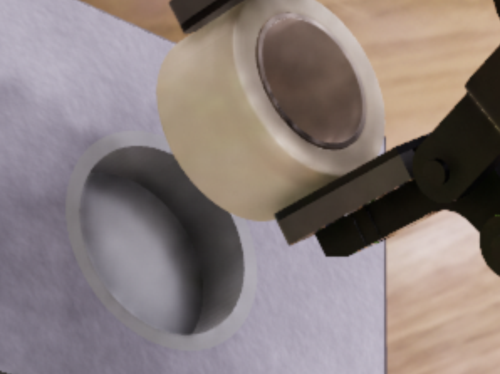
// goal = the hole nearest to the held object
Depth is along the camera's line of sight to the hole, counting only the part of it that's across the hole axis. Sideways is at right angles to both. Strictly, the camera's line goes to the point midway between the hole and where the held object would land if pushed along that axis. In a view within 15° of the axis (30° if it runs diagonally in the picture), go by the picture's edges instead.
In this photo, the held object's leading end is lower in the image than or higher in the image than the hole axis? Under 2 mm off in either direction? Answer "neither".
higher
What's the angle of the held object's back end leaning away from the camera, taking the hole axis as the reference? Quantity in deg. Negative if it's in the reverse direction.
+4
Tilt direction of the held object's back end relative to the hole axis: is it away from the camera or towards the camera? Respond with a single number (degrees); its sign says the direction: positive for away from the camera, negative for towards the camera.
+4
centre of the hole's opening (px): [163, 239]
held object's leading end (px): [232, 129]
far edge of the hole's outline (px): [222, 200]
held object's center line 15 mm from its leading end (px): [284, 97]
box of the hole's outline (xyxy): [79, 146, 244, 334]
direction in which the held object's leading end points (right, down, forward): [-0.71, 0.40, 0.58]
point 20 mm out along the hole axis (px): [224, 200]
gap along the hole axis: 28.0 mm
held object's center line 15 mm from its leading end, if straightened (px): [280, 97]
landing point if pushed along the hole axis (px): [146, 185]
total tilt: 5°
